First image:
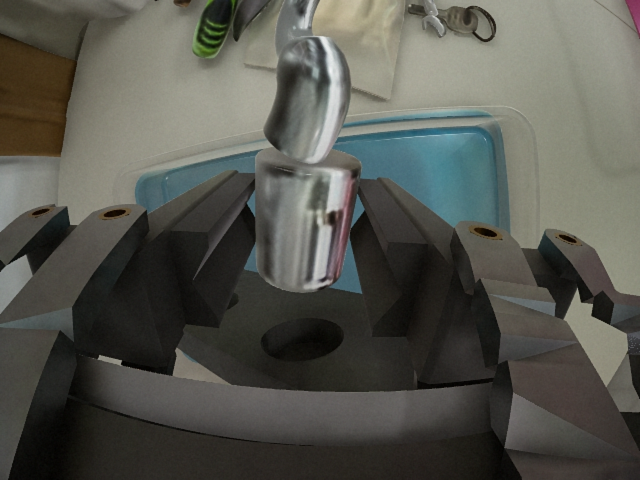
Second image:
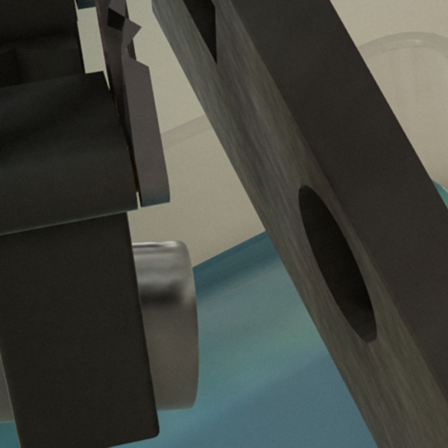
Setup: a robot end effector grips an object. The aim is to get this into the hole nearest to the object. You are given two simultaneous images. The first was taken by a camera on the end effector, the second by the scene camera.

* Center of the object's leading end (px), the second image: [189, 324]
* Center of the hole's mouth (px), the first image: [302, 337]
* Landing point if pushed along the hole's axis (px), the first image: [307, 336]
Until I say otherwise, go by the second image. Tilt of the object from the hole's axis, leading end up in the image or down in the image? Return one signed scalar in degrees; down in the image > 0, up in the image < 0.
20
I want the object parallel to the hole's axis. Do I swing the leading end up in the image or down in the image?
Up
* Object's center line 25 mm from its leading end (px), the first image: [305, 202]
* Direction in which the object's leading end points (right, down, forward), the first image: [-0.11, 0.86, 0.50]
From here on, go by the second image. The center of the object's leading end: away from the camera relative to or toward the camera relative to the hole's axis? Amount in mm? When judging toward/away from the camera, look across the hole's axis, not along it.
2.1 mm away
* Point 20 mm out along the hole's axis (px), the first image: [295, 291]
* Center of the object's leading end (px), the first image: [299, 265]
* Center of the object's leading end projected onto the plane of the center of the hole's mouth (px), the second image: [332, 260]
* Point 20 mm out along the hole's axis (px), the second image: [240, 307]
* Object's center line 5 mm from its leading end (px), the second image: [162, 326]
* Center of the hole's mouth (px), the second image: [336, 264]
